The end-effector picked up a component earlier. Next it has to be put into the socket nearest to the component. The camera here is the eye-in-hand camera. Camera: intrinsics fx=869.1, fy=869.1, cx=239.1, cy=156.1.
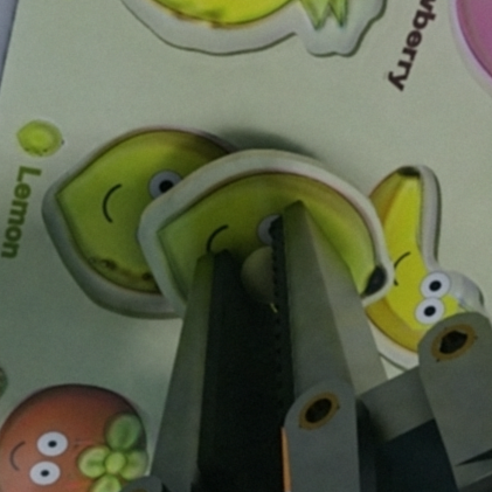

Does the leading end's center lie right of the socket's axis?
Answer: Yes
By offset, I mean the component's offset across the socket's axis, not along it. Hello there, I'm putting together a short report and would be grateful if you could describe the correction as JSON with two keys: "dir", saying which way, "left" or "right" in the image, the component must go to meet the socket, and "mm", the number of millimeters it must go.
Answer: {"dir": "left", "mm": 20.0}
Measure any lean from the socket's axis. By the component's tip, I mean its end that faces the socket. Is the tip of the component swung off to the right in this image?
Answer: Yes.
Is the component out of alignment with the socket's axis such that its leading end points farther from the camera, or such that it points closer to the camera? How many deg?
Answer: Closer, 3°
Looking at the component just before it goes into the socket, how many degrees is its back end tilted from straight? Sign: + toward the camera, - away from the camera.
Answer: -3°
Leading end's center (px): (268, 249)
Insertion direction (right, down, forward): [-0.16, -0.39, 0.91]
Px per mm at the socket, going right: 4.3
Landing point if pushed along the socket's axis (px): (255, 216)
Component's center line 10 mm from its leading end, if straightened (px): (277, 272)
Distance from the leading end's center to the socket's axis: 20.3 mm
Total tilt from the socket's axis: 8°
